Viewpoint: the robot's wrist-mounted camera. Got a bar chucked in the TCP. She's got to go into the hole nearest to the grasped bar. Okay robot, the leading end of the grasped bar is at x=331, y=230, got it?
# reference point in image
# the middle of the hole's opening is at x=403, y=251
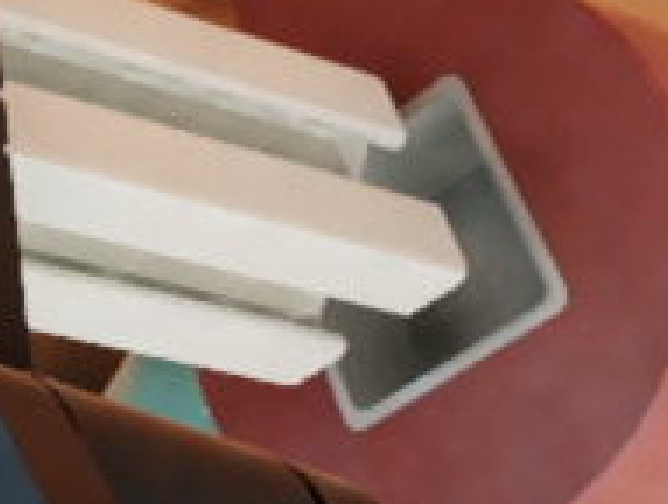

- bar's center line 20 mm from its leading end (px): x=166, y=185
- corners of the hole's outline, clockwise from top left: x=276, y=213, x=449, y=88, x=553, y=296, x=357, y=416
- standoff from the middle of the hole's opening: 11.8 mm
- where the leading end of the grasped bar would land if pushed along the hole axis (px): x=422, y=257
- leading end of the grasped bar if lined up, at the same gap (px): x=313, y=225
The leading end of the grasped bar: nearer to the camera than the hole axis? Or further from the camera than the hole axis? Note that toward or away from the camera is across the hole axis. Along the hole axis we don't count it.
nearer
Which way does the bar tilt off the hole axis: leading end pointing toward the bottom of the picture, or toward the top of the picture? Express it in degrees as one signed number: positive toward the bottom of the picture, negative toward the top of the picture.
-1
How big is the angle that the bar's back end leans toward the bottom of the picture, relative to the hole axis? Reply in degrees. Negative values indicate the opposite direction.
1
